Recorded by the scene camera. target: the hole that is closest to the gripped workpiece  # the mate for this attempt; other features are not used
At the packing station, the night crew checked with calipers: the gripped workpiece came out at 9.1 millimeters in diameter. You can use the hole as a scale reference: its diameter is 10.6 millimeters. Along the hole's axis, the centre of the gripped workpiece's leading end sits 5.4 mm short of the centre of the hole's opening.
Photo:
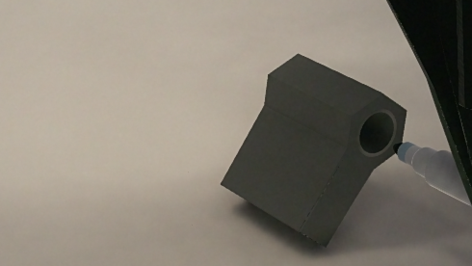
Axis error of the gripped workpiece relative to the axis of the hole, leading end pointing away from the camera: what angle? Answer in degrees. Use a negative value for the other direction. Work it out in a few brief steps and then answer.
Leading end at [395, 146]
20 mm back along its center line: [449, 173]
If it were straight, that would be at [449, 173]
The difference has a component of 0.3 px further from the camera
At about 2.96 px/mm, that's 0.3 / 2.96 = 0.1 mm
Its rear end leans asin(0.1 / 20) = 0° that way
Answer: 0
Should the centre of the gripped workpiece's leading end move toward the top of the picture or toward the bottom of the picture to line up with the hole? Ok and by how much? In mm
1.0 mm up
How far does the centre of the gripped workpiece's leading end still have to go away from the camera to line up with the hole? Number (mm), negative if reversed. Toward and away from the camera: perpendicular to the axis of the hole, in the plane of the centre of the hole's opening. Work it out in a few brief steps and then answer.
Leading end at [395, 146], hole at [376, 132]
Gap along the axis ≈ 5.4 mm
Pushed straight in, it lands at [381, 139]
Its miss has a component of 6.8 px further from the camera
Scale that way ≈ 2.95 px/mm
Offset = 6.8 / 2.95 = 2.3 mm
Answer: -2.3
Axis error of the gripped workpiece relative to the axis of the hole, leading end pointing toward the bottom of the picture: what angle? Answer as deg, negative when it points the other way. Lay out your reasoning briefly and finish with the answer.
Leading end at [395, 146]
20 mm back along its center line: [449, 173]
If it were straight, that would be at [449, 173]
The difference has a component of 0.3 px toward the top of the picture
At about 4.29 px/mm, that's 0.3 / 4.29 = 0.1 mm
Its rear end leans asin(0.1 / 20) = 0° that way
Answer: 0
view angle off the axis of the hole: 44 degrees
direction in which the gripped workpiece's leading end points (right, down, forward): [-0.55, -0.32, 0.78]
